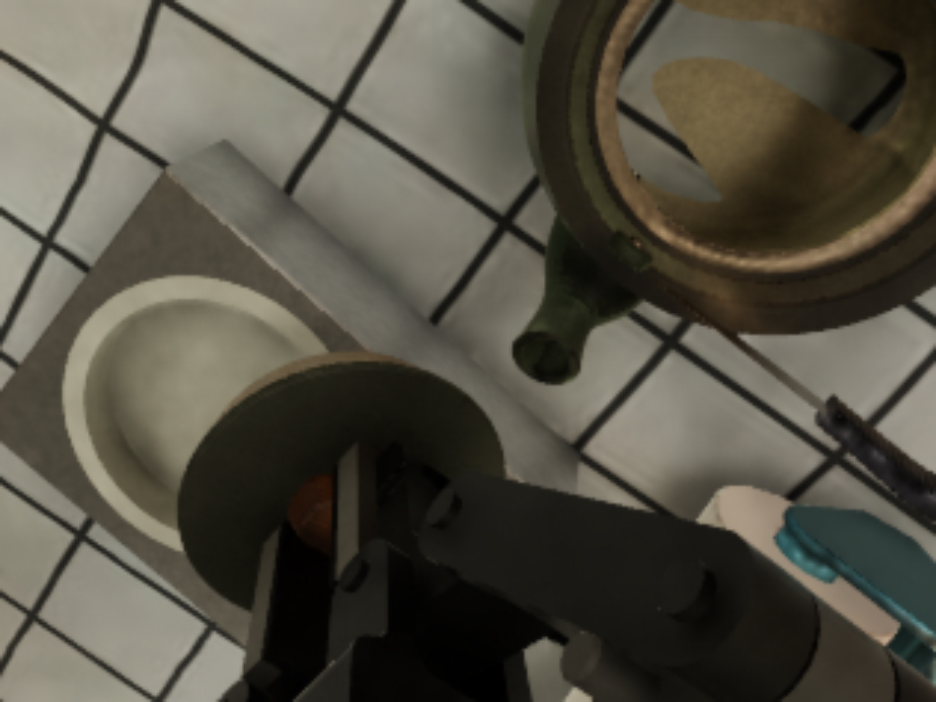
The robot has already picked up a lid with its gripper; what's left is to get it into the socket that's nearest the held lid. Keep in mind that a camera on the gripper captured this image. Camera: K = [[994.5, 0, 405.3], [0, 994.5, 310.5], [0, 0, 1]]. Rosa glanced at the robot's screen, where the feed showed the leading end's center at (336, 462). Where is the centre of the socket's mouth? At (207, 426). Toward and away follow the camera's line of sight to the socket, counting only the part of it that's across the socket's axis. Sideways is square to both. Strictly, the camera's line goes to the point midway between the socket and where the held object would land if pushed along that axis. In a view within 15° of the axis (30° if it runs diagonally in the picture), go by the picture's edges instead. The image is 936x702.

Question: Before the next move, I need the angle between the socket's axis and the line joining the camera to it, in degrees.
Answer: 35 degrees
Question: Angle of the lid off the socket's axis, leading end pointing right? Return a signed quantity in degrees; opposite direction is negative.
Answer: -26
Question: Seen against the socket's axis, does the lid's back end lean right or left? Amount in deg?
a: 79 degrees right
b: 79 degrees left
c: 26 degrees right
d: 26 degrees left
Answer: c
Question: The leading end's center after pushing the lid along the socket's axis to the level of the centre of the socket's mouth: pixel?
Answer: (370, 401)
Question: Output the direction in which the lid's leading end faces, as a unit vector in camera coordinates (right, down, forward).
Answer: [-0.22, -0.50, 0.84]
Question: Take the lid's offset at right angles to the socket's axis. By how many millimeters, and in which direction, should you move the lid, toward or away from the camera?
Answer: 30 mm away from the camera
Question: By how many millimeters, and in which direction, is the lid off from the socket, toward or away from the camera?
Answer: 30 mm toward the camera
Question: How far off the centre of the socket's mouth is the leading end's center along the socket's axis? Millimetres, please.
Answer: 28 mm
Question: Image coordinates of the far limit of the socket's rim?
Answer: (147, 514)
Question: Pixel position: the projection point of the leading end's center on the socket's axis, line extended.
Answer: (154, 486)
